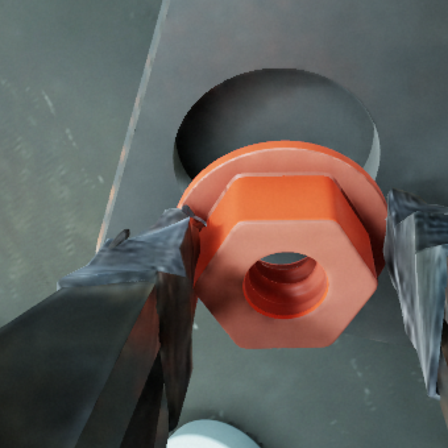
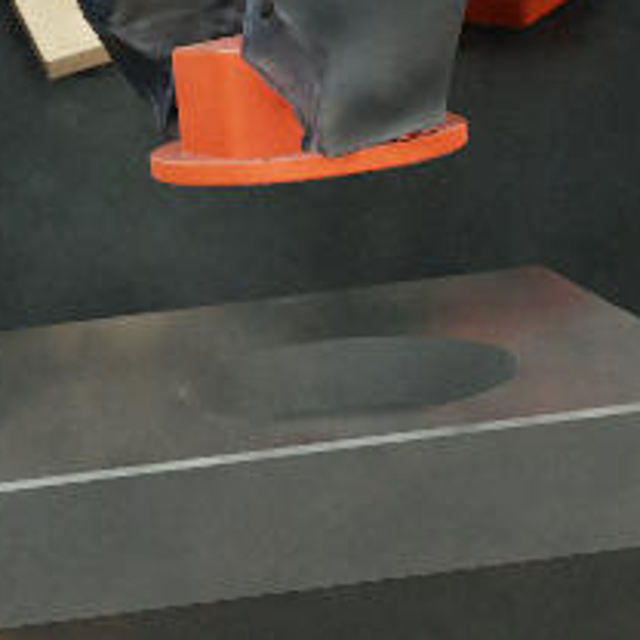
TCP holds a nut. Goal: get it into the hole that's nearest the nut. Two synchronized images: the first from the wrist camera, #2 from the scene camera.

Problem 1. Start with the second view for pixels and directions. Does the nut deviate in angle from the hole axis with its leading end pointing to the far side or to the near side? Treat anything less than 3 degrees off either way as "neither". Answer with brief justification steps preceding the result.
If it were straight, the nut would be seen about 83° from end-on
It's seen about 82° from end-on
Its back end leans 83 - 82 = 1° to the near side, so its leading end points to the far side
Answer: neither
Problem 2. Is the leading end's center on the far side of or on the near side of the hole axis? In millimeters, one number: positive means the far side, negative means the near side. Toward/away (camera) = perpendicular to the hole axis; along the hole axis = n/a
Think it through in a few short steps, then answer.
The second view: leading end at (308, 160), hole at (347, 375)
The first view: leading end at (281, 231), hole at (276, 159)
Let g be the gap along the axis, d the offset away from the second view's camera, and s the offset to the right in the second view
s ≈ -2.0 mm
In the second view it looks 23.5 mm out along the axis: 0.97 g + 0.23 d = 23.5
In the first view it looks -0.1 mm across the axis (right is positive): 0.86 d - 0.51 s = -0.1
Solving: g = 24.5 mm, d = -1.3 mm
Answer: -1.3
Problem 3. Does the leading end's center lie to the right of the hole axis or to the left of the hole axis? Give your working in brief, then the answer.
Leading end at (308, 160), hole at (347, 375)
Gap along the axis ≈ 24.5 mm
Pushed straight in, it lands at (329, 379)
Its miss has a component of 18.4 px left
Scale that way ≈ 9.04 px/mm
Offset = 18.4 / 9.04 = 2.0 mm
Answer: left
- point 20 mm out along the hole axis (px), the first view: (282, 226)
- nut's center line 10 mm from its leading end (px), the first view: (284, 271)
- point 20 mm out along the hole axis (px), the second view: (330, 197)
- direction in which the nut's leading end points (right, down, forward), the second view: [0.13, 0.98, 0.14]
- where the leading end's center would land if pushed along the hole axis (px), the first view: (275, 148)
